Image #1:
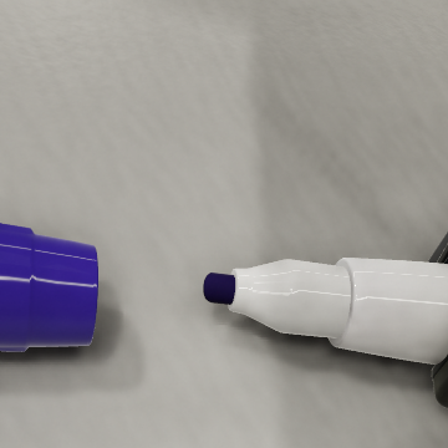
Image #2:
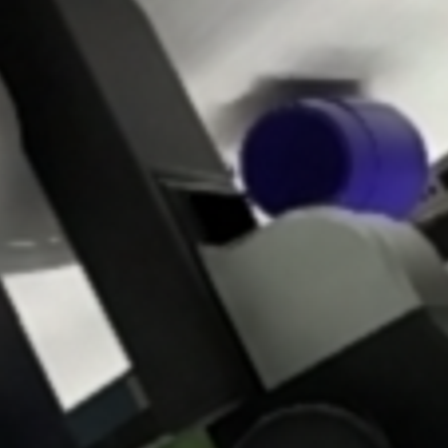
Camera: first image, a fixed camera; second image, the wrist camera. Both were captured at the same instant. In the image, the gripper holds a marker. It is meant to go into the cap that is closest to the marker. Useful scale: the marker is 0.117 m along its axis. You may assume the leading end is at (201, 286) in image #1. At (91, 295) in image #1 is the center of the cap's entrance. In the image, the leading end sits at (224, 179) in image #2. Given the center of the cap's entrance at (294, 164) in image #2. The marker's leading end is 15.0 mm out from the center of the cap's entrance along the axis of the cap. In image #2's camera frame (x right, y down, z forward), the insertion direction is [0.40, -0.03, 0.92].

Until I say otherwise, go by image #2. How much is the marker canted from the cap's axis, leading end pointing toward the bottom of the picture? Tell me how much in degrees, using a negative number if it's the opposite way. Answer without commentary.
+1.1

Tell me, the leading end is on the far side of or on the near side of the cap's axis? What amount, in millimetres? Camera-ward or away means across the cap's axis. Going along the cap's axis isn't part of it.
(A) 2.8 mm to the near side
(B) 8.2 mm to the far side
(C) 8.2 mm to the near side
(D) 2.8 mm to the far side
D

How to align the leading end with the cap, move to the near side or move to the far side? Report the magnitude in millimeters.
Near side, 2.8 mm

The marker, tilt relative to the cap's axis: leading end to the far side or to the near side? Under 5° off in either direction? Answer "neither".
neither

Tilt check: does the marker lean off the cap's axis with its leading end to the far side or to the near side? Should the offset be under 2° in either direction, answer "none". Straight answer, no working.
none
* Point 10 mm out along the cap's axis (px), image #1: (167, 302)
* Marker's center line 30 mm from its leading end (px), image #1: (388, 308)
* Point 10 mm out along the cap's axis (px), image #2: (264, 163)
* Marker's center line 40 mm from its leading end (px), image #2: (58, 169)
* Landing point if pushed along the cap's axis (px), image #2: (271, 180)
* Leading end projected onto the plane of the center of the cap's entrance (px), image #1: (91, 275)

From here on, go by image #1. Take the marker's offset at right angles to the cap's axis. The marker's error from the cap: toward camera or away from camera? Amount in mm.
Away from camera, 1.9 mm.

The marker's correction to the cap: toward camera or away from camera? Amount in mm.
Toward camera, 1.9 mm.
